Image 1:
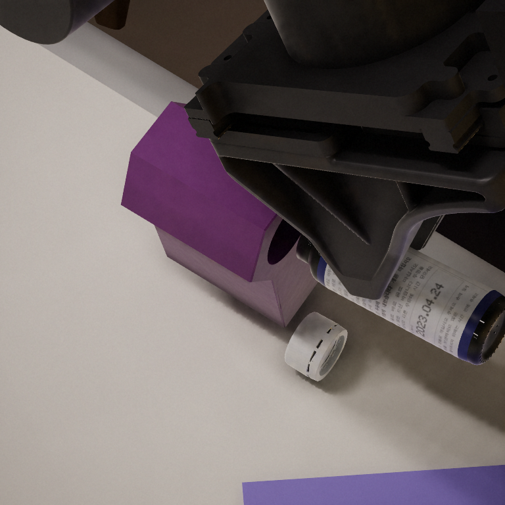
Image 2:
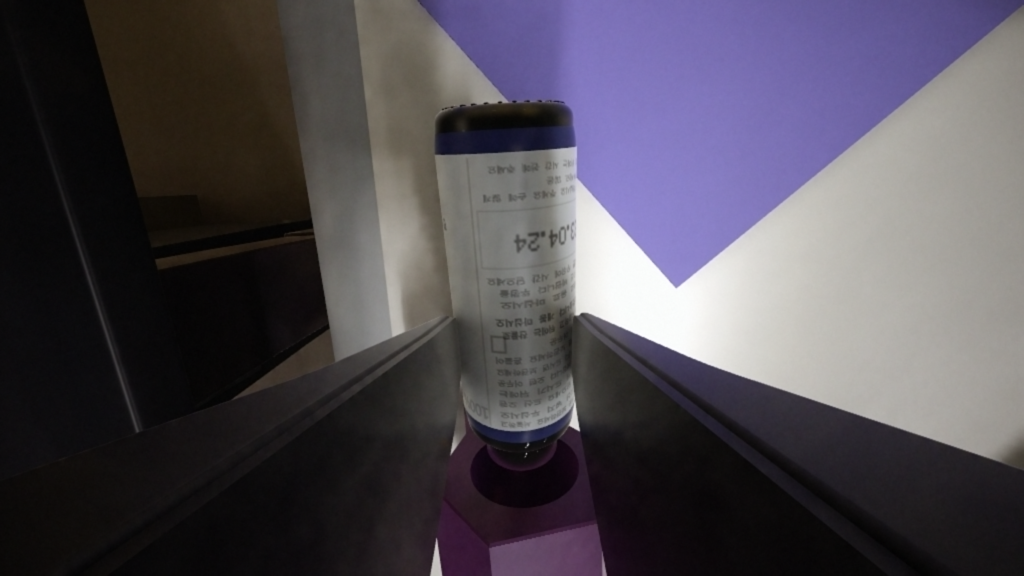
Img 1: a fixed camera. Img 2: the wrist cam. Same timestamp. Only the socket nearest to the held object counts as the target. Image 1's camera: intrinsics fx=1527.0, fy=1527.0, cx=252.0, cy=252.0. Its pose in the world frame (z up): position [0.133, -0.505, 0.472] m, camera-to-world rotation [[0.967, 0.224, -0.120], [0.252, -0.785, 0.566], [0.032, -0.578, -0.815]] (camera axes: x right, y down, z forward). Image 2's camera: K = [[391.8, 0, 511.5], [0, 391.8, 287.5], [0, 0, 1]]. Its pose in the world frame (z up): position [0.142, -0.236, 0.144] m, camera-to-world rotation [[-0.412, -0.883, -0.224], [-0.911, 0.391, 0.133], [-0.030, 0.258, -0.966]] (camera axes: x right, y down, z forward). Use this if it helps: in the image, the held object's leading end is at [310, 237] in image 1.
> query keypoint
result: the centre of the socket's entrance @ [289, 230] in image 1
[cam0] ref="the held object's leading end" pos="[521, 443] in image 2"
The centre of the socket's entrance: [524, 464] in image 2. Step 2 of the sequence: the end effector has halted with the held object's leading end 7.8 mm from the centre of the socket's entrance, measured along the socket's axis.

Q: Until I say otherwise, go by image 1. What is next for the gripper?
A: Tilt the held object's rear end 3° toward the bottom of the picture and 6° to the far side, pivoting on its leading end. Shift the held object 1.4 mm toward the bottom of the picture and 1.9 mm to the far side. Then slide it straight in.
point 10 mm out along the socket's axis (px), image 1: [314, 245]
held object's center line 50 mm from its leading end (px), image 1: [440, 305]
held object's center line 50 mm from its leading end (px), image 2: [509, 228]
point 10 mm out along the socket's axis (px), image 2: [521, 428]
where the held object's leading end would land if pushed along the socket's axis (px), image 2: [523, 471]
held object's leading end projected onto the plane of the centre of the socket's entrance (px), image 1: [290, 225]
